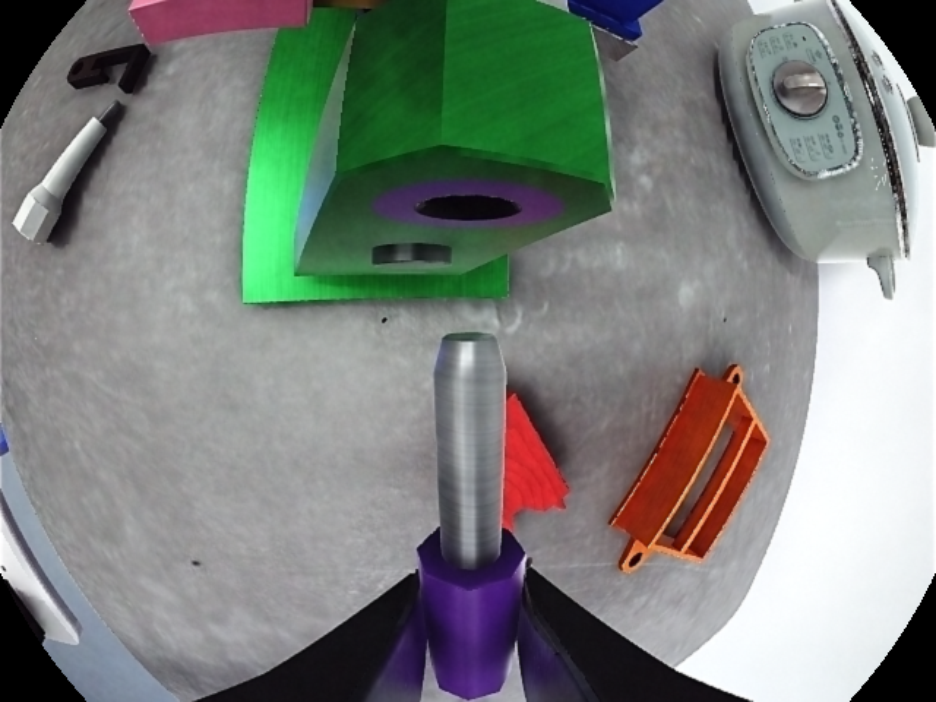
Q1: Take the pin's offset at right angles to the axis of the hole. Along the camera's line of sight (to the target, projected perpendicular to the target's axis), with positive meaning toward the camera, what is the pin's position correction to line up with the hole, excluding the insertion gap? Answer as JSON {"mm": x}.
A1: {"mm": 4.6}
